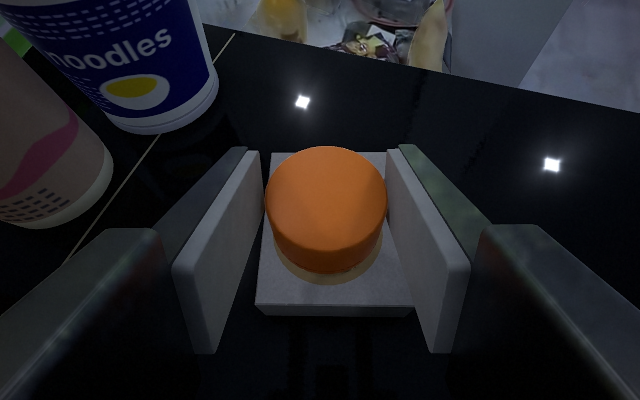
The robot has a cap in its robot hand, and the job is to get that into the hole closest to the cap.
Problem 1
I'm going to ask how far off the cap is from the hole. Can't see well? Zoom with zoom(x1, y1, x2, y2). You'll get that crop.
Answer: zoom(230, 150, 480, 400)
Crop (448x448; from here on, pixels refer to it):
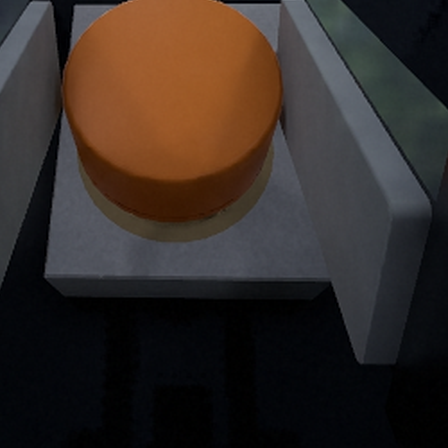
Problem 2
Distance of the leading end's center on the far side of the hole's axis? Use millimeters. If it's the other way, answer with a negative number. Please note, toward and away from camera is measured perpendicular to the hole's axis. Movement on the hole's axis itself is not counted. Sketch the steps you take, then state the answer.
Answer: Leading end at (172, 129), hole at (174, 144)
Gap along the axis ≈ 31.8 mm
Pushed straight in, it lands at (175, 190)
Its miss has a component of 45.6 px toward the camera
Scale that way ≈ 4.25 px/mm
Offset = 45.6 / 4.25 = 10.7 mm
Answer: -10.7
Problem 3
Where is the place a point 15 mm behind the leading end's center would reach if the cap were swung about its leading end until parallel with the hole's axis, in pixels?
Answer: (170, 86)
